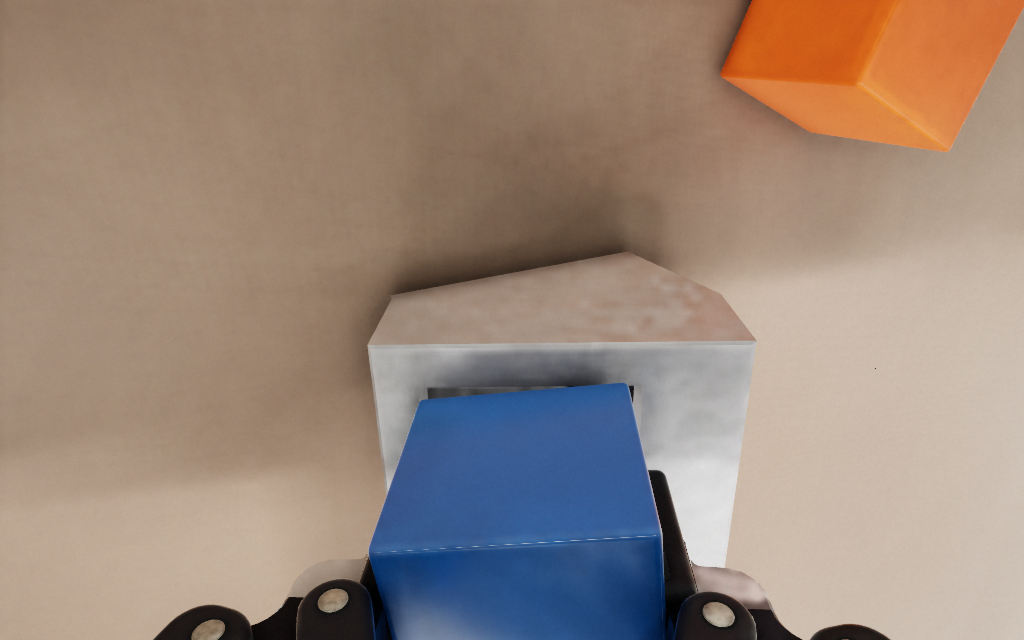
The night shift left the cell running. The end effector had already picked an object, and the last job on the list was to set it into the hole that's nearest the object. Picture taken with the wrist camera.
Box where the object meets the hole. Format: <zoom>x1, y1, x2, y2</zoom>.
<zoom>250, 150, 740, 640</zoom>
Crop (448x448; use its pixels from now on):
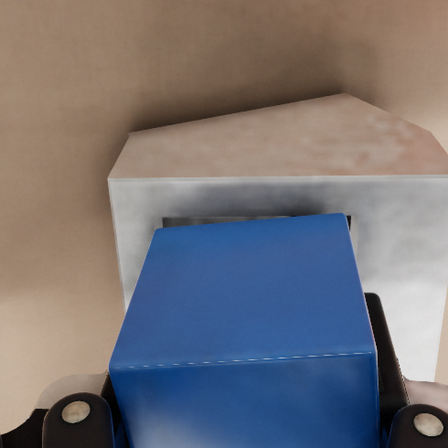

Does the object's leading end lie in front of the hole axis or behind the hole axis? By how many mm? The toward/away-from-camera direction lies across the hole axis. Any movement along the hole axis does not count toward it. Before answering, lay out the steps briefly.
Leading end at (259, 296), hole at (257, 300)
Gap along the axis ≈ 2.7 mm
Pushed straight in, it lands at (259, 290)
Its miss has a component of 9.9 px toward the viewer
Scale that way ≈ 2.98 px/mm
Offset = 9.9 / 2.98 = 3.3 mm
=> In front, 3.3 mm

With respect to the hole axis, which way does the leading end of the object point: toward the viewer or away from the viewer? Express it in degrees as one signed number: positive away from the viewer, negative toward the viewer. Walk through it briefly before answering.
If it were straight, the object would be seen about 37° from end-on
It's seen about 38° from end-on
Its back end leans 38 - 37 = 1° away from the viewer, so its leading end points toward the viewer
=> -1

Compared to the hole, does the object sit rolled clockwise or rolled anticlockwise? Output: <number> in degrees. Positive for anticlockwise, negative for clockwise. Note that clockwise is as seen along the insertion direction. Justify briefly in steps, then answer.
Across its leading end, its midline runs from (170, 303) to (350, 290)
Matched to the hole, that would run from (169, 295) to (350, 297)
So it's rolled about 6° anticlockwise
=> 6
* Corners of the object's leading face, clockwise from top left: (153, 226), (345, 209), (355, 360), (184, 371)
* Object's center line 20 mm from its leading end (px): (257, 349)
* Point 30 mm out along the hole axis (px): (257, 382)
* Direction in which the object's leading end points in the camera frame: [0.05, -0.41, 0.91]
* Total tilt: 2°
